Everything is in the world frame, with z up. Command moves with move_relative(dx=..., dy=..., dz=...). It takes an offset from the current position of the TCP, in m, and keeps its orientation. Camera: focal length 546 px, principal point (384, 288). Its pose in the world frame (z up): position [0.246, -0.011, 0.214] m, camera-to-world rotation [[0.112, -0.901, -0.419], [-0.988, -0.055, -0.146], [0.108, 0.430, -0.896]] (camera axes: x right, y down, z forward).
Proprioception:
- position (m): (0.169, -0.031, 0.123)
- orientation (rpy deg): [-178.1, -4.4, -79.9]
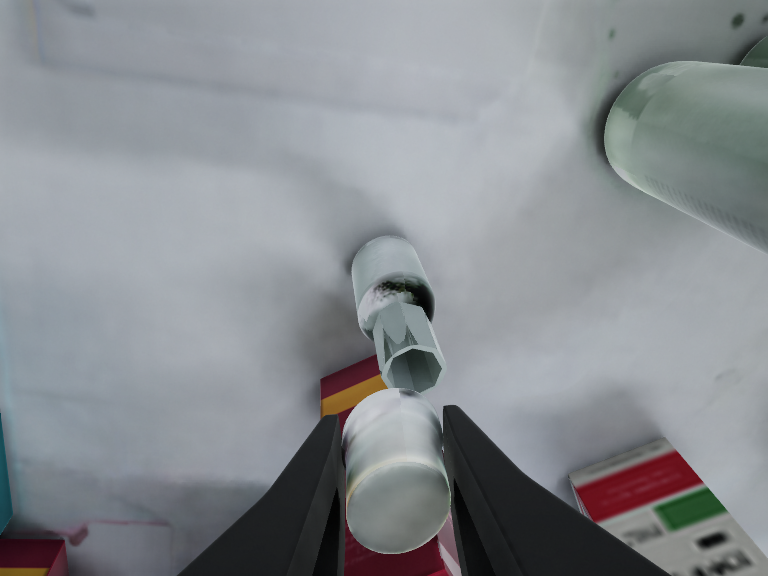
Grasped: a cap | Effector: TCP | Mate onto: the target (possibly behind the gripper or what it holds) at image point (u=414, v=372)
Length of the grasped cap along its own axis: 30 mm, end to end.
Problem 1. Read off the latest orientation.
[-178.1, -4.4, -79.9]
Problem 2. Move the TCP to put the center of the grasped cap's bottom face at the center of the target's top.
move_relative(dx=0.001, dy=-0.009, dz=-0.022)
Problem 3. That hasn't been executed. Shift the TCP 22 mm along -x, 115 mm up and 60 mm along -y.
move_relative(dx=-0.022, dy=-0.060, dz=0.115)
